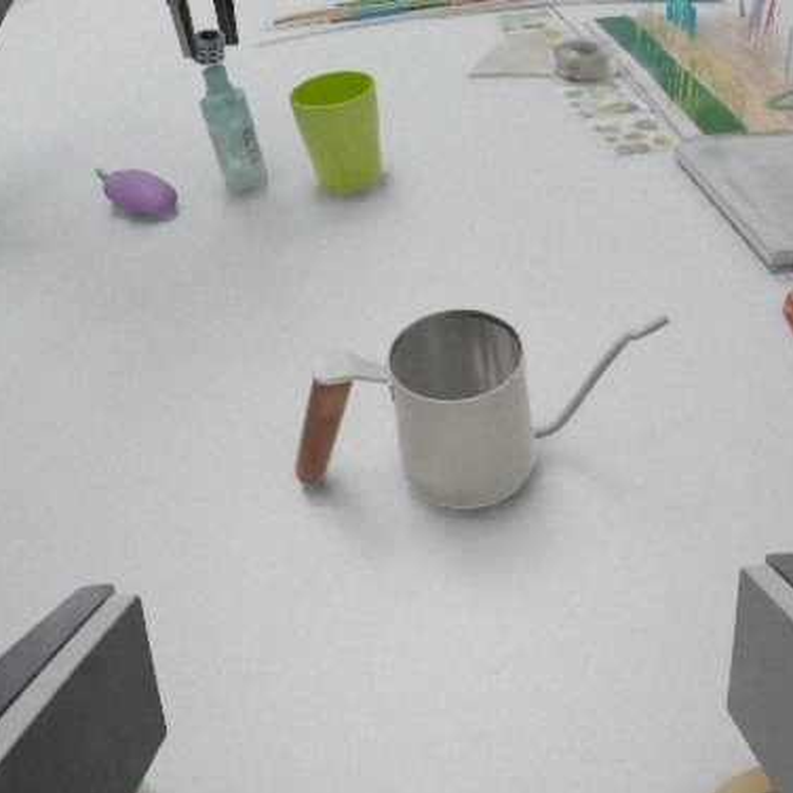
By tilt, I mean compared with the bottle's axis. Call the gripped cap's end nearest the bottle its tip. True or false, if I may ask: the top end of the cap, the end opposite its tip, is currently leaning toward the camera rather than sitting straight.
True
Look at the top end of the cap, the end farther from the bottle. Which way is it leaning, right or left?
Right
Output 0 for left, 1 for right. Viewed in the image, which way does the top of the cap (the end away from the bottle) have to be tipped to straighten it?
0
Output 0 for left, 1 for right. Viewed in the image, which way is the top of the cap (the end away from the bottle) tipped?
1
